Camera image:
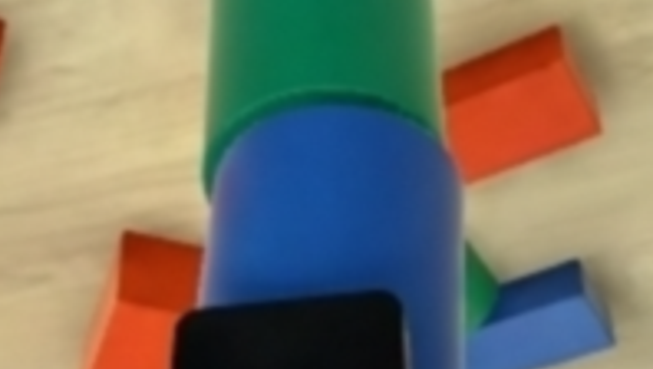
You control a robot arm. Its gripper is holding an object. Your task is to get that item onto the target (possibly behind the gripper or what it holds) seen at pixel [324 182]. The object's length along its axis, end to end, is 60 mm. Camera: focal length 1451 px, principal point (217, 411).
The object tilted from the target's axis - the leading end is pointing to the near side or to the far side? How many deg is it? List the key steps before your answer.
Leading end at (338, 194)
10 mm back along its center line: (333, 258)
If it were straight, that would be at (339, 257)
The difference has a component of 0.7 px to the far side
At about 5.84 px/mm, that's 0.7 / 5.84 = 0.1 mm
Its tail end leans asin(0.1 / 10) = 1° that way, so its leading end points to the near side
So: 1° to the near side
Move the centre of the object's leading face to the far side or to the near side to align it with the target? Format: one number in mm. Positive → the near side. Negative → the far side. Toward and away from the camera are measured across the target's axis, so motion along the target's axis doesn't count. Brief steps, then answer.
Leading end at (338, 194), target at (324, 182)
Gap along the axis ≈ 2.5 mm
Pushed straight on, it lands at (338, 178)
Its miss has a component of 3.2 px to the near side
Scale that way ≈ 5.95 px/mm
Offset = 3.2 / 5.95 = 0.5 mm
So: -0.5
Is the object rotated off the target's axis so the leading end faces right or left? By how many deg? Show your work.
Leading end at (338, 194)
10 mm back along its center line: (333, 258)
If it were straight, that would be at (339, 257)
The difference has a component of 6.1 px left
At about 8.8 px/mm, that's 6.1 / 8.8 = 0.7 mm
Its tail end leans asin(0.7 / 10) = 4° that way, so its leading end points right
So: 4° right
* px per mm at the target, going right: 8.4
